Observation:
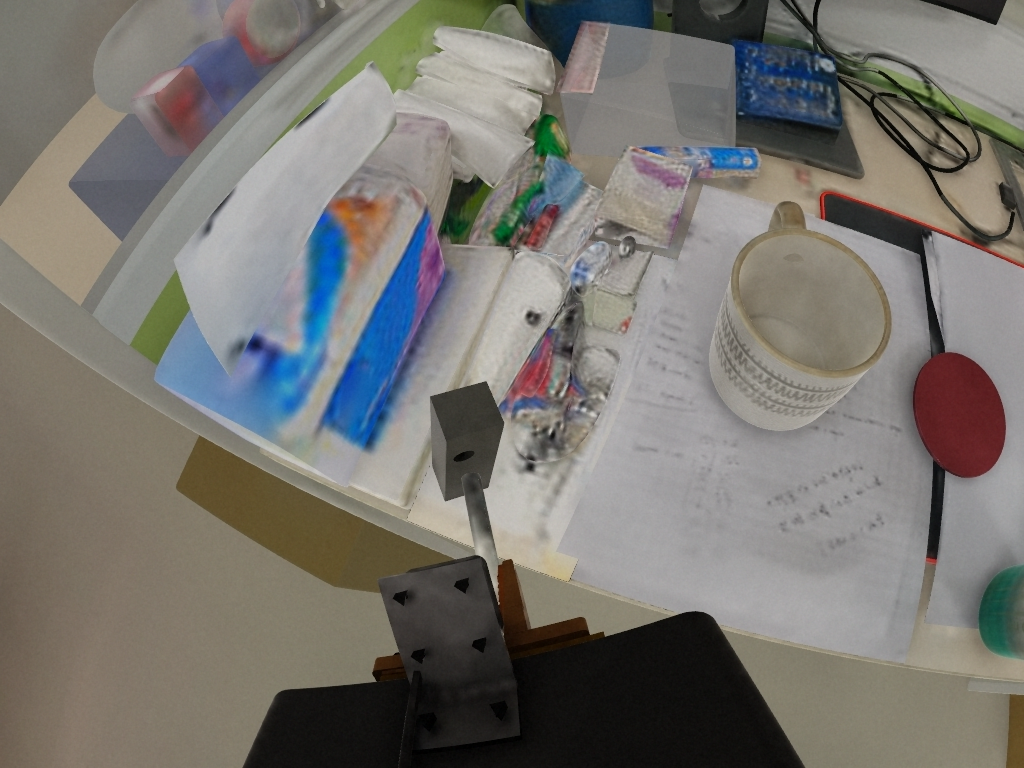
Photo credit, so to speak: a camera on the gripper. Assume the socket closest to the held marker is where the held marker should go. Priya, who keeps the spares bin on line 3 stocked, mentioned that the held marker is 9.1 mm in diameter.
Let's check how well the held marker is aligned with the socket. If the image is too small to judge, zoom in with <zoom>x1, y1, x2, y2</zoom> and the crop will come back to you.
<zoom>400, 410, 540, 550</zoom>
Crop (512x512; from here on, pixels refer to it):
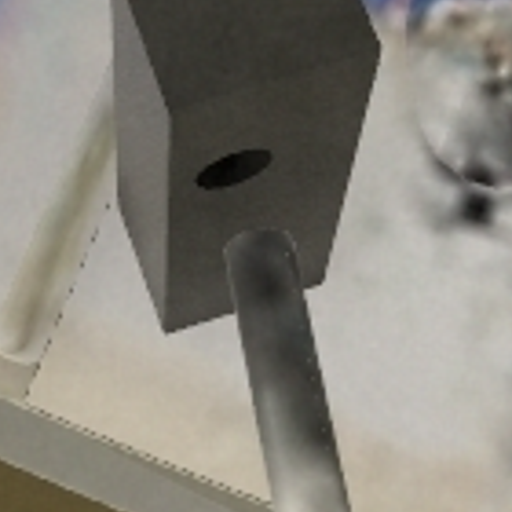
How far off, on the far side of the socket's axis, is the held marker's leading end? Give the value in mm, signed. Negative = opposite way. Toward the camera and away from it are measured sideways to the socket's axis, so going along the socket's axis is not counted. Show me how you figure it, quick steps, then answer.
Leading end at [258, 242], socket at [234, 169]
Gap along the axis ≈ 9.5 mm
Pushed straight in, it lands at [233, 176]
Its miss has a component of 6.7 px away from the camera
Scale that way ≈ 2.78 px/mm
Offset = 6.7 / 2.78 = 2.4 mm
Answer: 2.4
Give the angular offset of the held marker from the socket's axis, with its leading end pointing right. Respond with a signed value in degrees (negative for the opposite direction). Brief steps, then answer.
Leading end at [258, 242]
30 mm back along its center line: [301, 458]
If it were straight, that would be at [342, 457]
The difference has a component of 38.2 px left
At about 8.26 px/mm, that's 38.2 / 8.26 = 4.6 mm
Its tail end leans asin(4.6 / 30) = 9° that way, so its leading end points right
Answer: 9
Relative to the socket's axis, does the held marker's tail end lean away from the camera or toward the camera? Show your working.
If it were straight, the held marker would be seen about 71° from end-on
It's seen about 63° from end-on
Its tail end leans 71 - 63 = 8° toward the camera, so its leading end points away from the camera
Answer: toward
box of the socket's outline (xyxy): [195, 149, 273, 188]
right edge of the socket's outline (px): [273, 154]
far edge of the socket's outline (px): [239, 182]
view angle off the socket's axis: 69°
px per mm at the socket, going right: 7.8
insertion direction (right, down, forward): [-0.37, -0.81, 0.45]
